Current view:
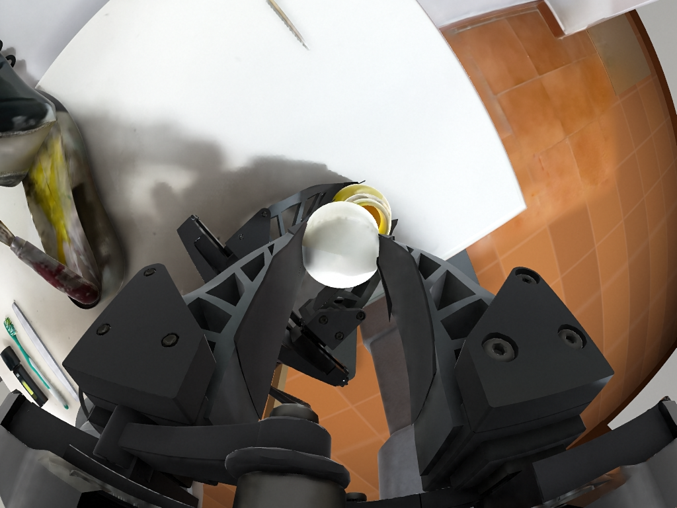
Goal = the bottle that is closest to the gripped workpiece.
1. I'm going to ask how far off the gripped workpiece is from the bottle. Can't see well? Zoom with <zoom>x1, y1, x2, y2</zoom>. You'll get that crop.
<zoom>260, 130, 450, 320</zoom>
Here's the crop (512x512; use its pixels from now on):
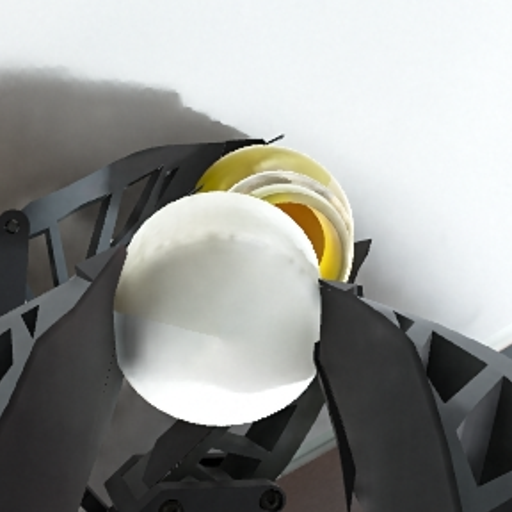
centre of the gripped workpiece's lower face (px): (220, 285)
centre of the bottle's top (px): (285, 254)
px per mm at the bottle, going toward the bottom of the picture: 5.1
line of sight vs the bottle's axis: 12°
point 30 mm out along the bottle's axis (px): (309, 286)
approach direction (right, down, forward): [-0.04, -0.26, 0.96]
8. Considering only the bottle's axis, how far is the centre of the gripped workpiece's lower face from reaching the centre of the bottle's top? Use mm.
Can't tell exactly from nearly end-on: roughly 21 to 38 mm. A look from the side would help.
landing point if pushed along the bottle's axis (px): (213, 255)
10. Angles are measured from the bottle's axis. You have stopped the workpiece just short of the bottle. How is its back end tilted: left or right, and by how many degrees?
Left, 3°
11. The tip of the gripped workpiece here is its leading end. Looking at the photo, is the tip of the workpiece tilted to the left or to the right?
To the right.
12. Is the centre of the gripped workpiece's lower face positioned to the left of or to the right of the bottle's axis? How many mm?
left, 14.1 mm
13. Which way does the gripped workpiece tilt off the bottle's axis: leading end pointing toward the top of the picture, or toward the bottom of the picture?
up
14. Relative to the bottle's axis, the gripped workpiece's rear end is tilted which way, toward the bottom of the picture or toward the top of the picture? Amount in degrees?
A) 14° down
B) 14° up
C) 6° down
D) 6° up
A
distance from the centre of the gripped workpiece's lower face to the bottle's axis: 14.1 mm
